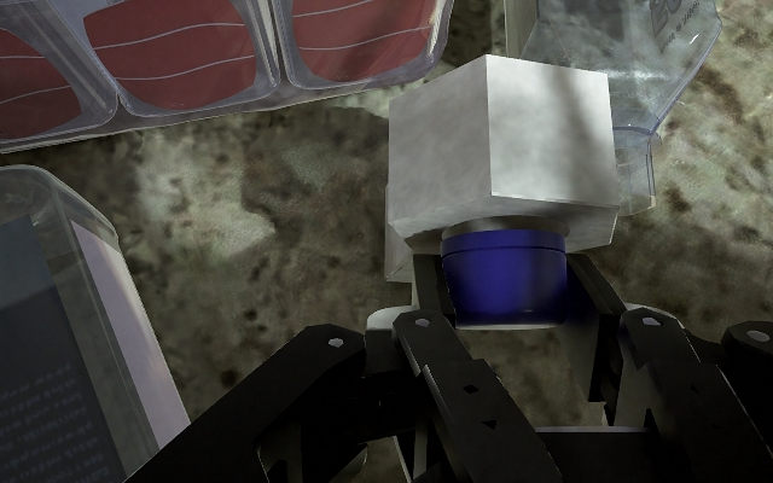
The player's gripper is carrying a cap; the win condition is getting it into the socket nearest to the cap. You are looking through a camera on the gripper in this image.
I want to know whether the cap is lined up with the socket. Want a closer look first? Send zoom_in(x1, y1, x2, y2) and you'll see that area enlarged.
zoom_in(350, 180, 590, 420)
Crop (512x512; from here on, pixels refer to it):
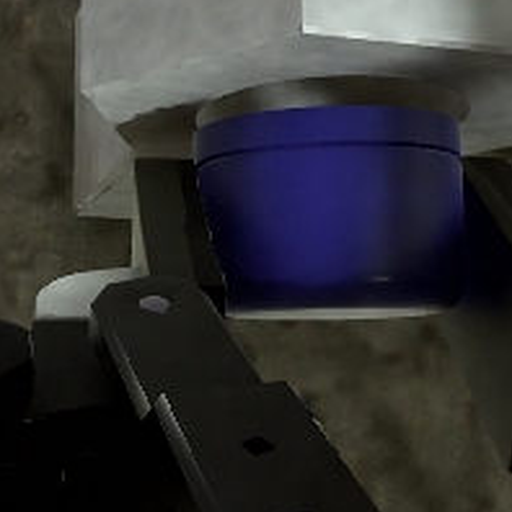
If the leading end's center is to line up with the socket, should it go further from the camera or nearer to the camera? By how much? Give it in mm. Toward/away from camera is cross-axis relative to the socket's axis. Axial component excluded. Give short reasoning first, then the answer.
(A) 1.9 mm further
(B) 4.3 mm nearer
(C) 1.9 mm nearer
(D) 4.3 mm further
Leading end at [324, 132], socket at [330, 117]
Gap along the axis ≈ 3.1 mm
Pushed straight in, it lands at [323, 108]
Its miss has a component of 10.0 px nearer to the camera
Scale that way ≈ 2.32 px/mm
Offset = 10.0 / 2.32 = 4.3 mm
Final answer: D
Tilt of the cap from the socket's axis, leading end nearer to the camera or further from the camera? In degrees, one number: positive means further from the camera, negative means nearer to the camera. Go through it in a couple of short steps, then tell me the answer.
Leading end at [324, 132]
20 mm back along its center line: [331, 298]
If it were straight, that would be at [331, 296]
The difference has a component of 2.5 px further from the camera
At about 1.34 px/mm, that's 2.5 / 1.34 = 1.9 mm
Its rear end leans asin(1.9 / 20) = 5° that way, so its leading end points nearer to the camera
Final answer: -5
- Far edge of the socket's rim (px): [331, 152]
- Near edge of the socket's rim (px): [329, 75]
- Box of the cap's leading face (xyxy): [193, 105, 459, 154]
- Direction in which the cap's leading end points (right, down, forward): [-0.01, -0.98, 0.19]
